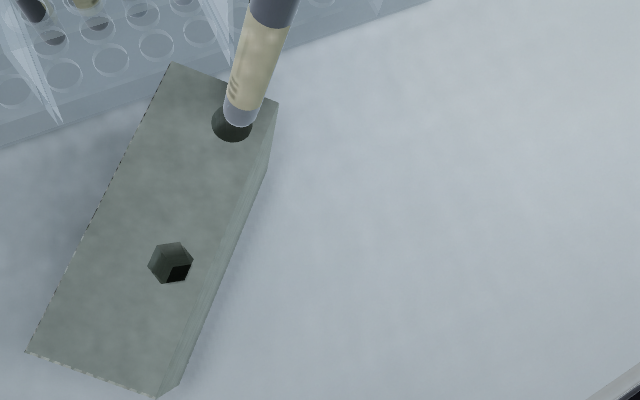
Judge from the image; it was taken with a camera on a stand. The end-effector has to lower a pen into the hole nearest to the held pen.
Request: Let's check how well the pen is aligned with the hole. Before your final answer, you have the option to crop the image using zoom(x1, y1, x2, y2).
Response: zoom(160, 20, 310, 170)
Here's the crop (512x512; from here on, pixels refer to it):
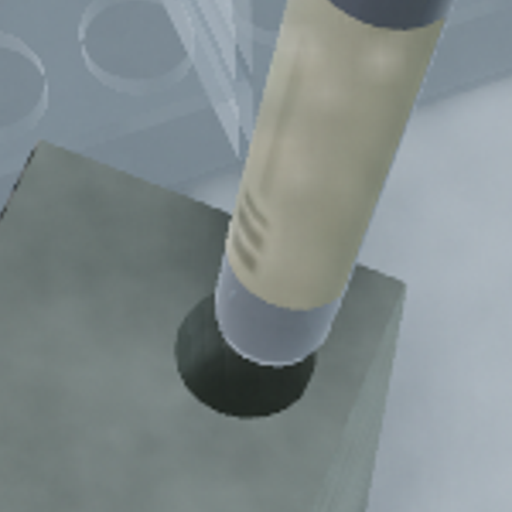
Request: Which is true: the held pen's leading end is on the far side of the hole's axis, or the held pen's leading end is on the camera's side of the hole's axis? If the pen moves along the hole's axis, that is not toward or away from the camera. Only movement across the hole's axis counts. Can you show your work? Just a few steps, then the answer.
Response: Leading end at (268, 325), hole at (247, 351)
Gap along the axis ≈ 2.1 mm
Pushed straight in, it lands at (268, 335)
Its miss has a component of 16.5 px away from the camera
Scale that way ≈ 11.13 px/mm
Offset = 16.5 / 11.13 = 1.5 mm
Final answer: far side
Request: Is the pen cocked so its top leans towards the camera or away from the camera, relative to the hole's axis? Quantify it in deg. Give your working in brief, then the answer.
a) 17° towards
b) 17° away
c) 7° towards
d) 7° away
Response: Leading end at (268, 325)
30 mm back along its center line: (340, 99)
If it were straight, that would be at (272, 138)
The difference has a component of 46.5 px away from the camera
At about 13.27 px/mm, that's 46.5 / 13.27 = 3.5 mm
Its top leans asin(3.5 / 30) = 7° that way, so its leading end points towards the camera
Final answer: d
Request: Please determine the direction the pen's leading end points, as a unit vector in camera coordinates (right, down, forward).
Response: [-0.29, 0.37, 0.88]
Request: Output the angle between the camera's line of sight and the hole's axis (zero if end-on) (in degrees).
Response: 23
